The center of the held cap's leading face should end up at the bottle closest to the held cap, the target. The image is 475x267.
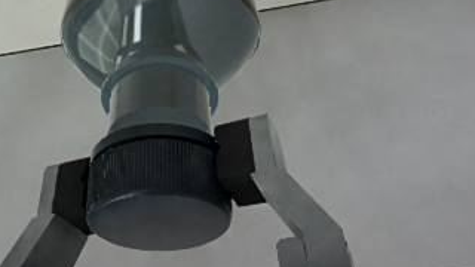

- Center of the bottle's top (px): (159, 141)
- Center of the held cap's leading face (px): (159, 161)
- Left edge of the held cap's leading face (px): (91, 161)
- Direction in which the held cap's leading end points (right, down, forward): [0.00, -0.77, 0.64]
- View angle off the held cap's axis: 60°
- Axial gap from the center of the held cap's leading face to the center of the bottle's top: 11.0 mm
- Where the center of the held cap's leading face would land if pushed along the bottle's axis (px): (159, 131)
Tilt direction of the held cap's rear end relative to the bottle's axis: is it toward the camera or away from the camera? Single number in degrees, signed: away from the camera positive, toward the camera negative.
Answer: 4
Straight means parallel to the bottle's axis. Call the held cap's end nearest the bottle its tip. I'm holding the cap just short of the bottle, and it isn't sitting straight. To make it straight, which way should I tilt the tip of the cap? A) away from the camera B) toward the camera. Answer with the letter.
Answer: A
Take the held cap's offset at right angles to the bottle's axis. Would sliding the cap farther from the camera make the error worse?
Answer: No
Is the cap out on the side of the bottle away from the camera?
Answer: No
